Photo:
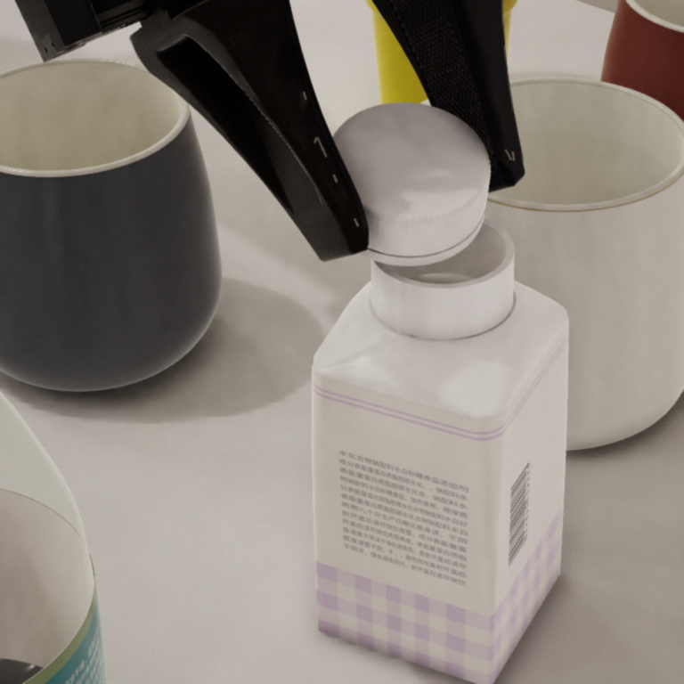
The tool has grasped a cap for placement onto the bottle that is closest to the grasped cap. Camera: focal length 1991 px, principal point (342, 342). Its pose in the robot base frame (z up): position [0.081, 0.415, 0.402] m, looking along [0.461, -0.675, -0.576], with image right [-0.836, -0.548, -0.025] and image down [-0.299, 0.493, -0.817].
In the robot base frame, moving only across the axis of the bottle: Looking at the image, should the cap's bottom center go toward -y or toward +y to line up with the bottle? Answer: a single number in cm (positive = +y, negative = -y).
+0.1

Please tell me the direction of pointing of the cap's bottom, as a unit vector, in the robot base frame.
[0.23, -0.20, -0.95]

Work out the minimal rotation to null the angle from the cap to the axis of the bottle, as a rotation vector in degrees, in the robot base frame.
[12, 13, 0]

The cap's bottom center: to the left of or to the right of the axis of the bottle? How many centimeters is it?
1.0 cm left

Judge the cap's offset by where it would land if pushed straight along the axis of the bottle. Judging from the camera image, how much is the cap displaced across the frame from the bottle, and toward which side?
10 mm toward the left

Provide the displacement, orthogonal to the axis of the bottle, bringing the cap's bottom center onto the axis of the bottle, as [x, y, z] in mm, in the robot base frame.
[-12.5, 1.2, 0.0]

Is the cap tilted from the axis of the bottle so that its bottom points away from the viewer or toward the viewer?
Away

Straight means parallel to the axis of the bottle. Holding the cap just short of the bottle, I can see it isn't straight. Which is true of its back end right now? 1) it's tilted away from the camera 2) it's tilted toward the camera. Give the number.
2

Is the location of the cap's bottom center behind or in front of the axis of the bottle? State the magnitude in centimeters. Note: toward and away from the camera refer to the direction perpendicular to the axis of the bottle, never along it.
0.8 cm behind

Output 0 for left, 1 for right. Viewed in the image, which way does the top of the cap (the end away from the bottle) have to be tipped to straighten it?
0

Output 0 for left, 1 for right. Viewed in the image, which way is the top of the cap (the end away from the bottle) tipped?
1

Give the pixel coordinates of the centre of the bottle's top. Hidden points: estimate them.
(442, 248)

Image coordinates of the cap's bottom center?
(403, 203)

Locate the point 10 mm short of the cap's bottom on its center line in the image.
(406, 177)

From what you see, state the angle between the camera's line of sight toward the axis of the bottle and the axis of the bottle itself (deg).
57

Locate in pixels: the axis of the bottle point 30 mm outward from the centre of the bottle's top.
(442, 146)

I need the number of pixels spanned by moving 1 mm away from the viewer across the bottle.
2.1

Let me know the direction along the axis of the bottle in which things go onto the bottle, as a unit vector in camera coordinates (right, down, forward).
[0.03, 0.82, 0.58]

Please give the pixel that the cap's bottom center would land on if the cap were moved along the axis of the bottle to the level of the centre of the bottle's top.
(403, 232)

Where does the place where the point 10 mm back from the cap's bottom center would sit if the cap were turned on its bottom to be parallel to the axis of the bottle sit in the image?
(402, 169)
